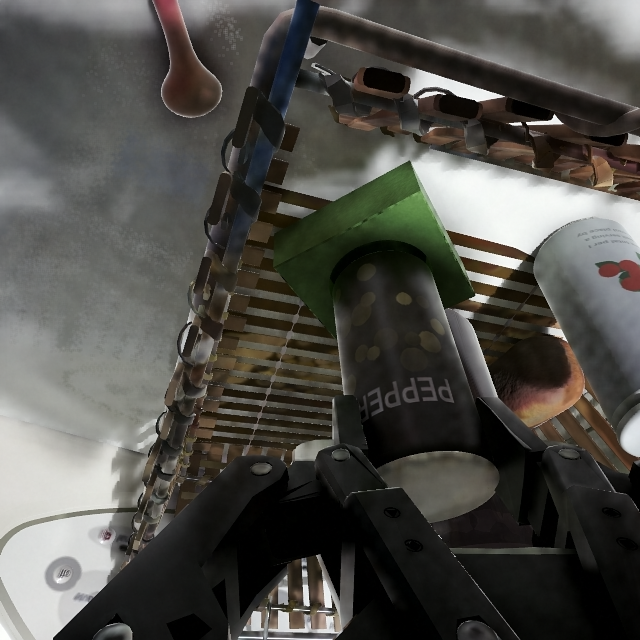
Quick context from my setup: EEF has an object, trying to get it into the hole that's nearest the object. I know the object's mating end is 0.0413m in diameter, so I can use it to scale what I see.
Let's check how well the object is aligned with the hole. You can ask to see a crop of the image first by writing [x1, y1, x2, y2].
[170, 180, 520, 530]
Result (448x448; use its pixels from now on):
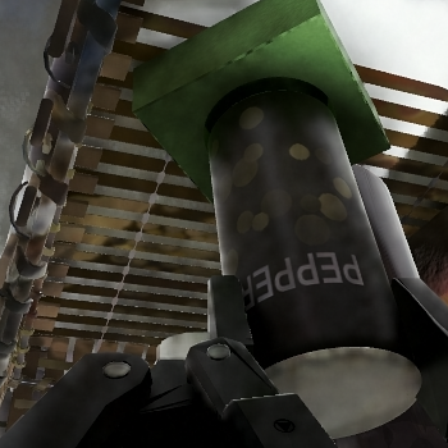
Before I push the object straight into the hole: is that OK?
No. Move the object 2.0 mm nearer to the camera. Then guide it straight in.
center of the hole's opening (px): (269, 131)
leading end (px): (271, 137)
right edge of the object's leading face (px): (334, 123)
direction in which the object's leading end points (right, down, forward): [-0.07, -0.71, 0.71]
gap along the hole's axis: 0.9 mm
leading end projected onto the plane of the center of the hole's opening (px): (270, 135)
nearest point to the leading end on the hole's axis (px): (269, 132)
